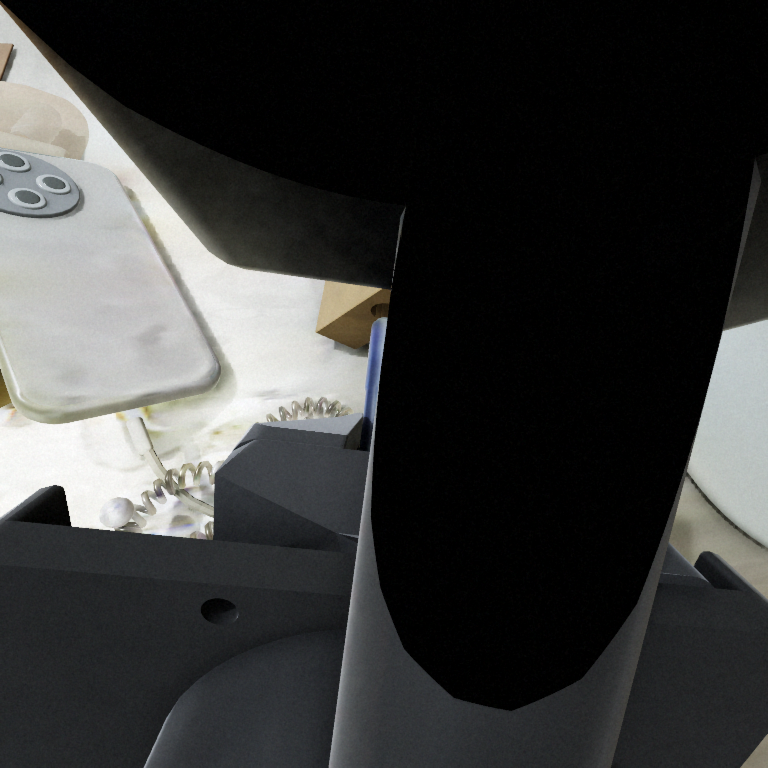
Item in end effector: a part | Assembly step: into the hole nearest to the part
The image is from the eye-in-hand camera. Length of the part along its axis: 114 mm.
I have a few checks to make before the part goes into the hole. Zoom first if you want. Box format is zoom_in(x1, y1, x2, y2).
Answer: zoom_in(360, 270, 460, 370)
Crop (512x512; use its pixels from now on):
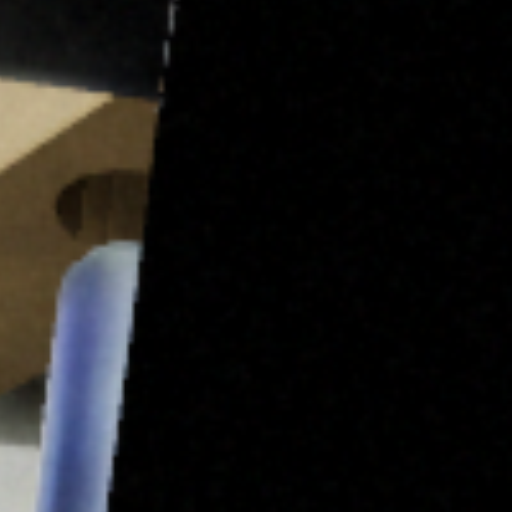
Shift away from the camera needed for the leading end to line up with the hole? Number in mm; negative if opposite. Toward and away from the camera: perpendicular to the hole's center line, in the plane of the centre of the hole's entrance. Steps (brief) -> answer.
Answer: Leading end at (134, 275), hole at (141, 219)
Gap along the axis ≈ 3.2 mm
Pushed straight in, it lands at (138, 243)
Its miss has a component of 24.8 px away from the camera
Scale that way ≈ 5.87 px/mm
Offset = 24.8 / 5.87 = 4.2 mm
So: -4.2
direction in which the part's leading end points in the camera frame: [0.08, -0.89, 0.45]
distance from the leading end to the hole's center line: 4.2 mm
